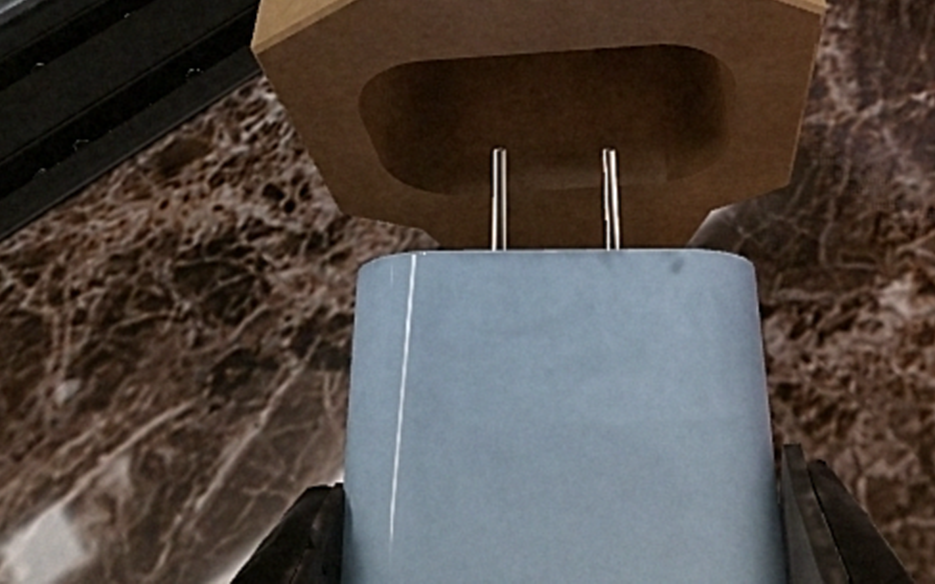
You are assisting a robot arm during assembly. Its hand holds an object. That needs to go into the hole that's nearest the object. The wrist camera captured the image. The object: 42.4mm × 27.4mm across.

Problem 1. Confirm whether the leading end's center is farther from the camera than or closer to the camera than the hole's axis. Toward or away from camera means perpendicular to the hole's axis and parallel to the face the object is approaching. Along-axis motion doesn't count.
Farther
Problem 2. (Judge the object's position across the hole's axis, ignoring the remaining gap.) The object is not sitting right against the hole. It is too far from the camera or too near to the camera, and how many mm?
Too far from the camera, by 2 mm.
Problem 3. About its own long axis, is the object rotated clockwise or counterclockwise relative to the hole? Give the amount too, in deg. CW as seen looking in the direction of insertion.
8° clockwise
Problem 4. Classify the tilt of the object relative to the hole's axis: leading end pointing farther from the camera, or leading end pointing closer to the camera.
Closer
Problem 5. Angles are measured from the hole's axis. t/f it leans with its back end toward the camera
false
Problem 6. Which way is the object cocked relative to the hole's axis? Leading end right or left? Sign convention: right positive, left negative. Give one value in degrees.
0
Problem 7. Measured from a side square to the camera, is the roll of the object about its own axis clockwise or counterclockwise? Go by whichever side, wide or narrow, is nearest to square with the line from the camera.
Clockwise
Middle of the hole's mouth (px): (550, 127)
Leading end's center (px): (554, 152)
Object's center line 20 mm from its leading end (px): (556, 319)
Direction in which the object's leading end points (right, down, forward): [-0.03, -0.91, 0.41]
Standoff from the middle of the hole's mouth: 2 mm
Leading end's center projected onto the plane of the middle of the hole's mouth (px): (553, 135)
